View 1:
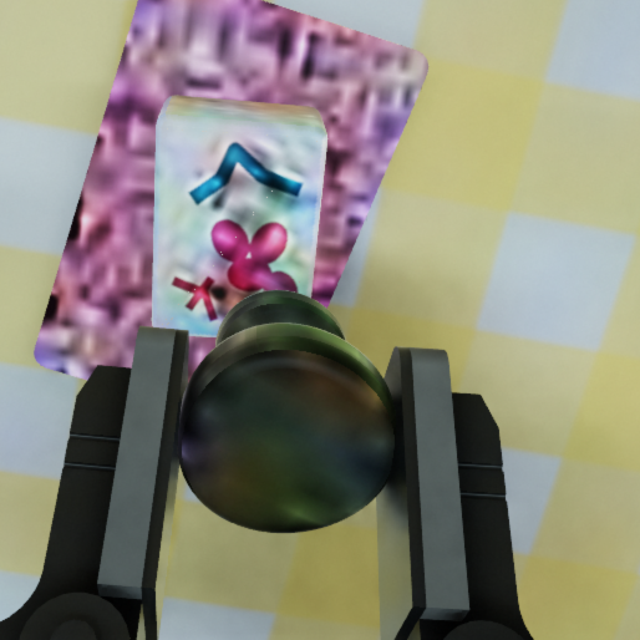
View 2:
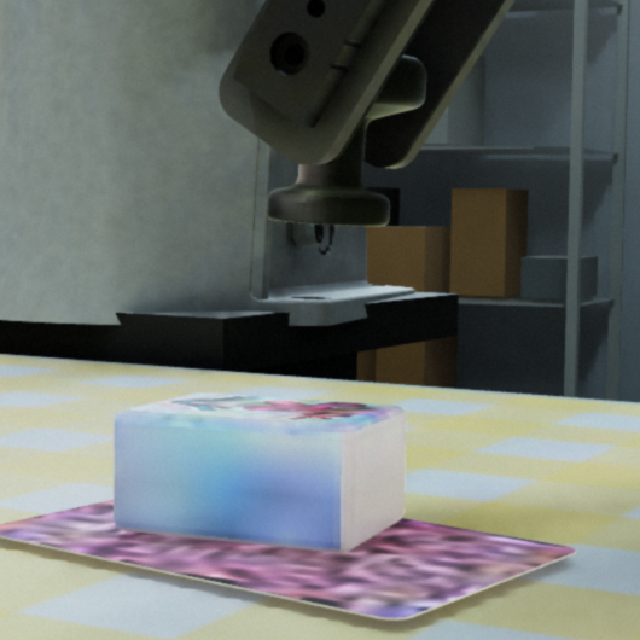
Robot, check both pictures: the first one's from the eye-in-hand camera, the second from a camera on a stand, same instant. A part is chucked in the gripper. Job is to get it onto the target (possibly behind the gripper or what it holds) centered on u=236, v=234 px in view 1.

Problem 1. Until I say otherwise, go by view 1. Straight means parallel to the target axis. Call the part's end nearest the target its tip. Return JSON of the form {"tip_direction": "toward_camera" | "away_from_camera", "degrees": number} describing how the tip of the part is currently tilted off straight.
{"tip_direction": "toward_camera", "degrees": 3}
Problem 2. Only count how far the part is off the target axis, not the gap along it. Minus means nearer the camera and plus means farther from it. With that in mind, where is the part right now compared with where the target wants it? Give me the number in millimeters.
+9 mm
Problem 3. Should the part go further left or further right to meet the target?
left
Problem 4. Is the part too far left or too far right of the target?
right
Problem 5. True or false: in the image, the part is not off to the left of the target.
True
